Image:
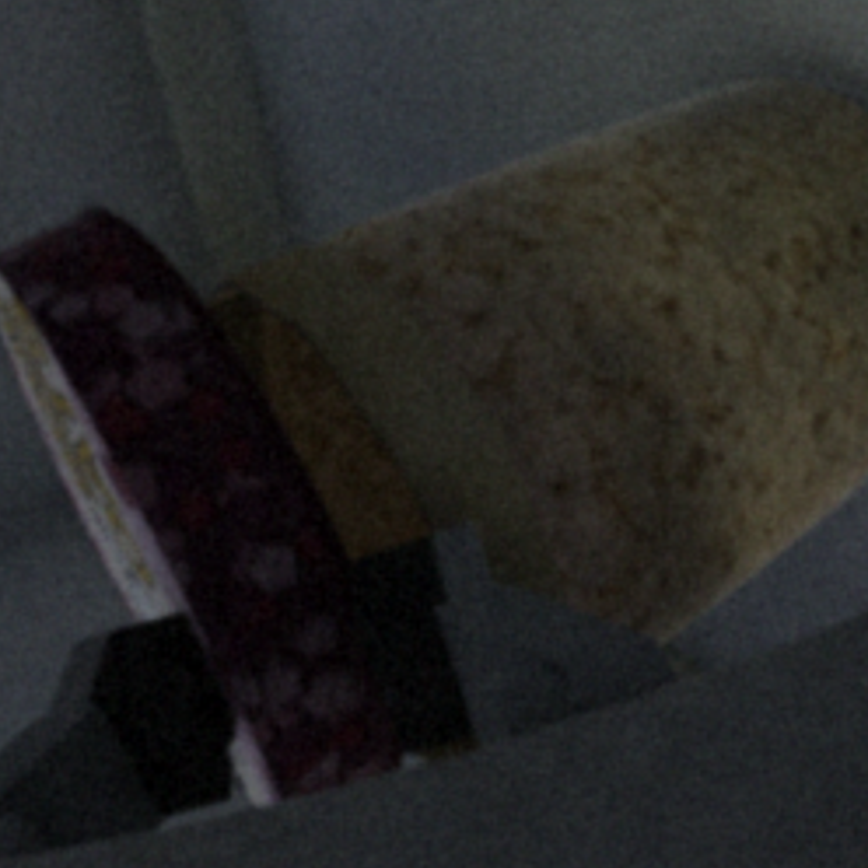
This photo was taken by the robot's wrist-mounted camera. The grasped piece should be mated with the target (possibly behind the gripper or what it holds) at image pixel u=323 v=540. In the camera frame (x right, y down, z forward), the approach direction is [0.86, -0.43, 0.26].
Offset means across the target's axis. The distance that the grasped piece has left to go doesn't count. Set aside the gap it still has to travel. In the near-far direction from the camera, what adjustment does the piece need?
Move it farther from the camera.
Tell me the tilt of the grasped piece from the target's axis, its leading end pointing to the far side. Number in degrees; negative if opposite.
0
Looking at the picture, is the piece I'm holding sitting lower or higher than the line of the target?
higher
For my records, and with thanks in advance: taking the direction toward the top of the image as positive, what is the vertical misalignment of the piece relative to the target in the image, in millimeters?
+13 mm
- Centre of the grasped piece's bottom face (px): (222, 505)
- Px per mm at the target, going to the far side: 1.6
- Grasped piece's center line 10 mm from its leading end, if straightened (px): (167, 533)
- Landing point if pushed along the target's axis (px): (297, 467)
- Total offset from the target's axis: 14 mm
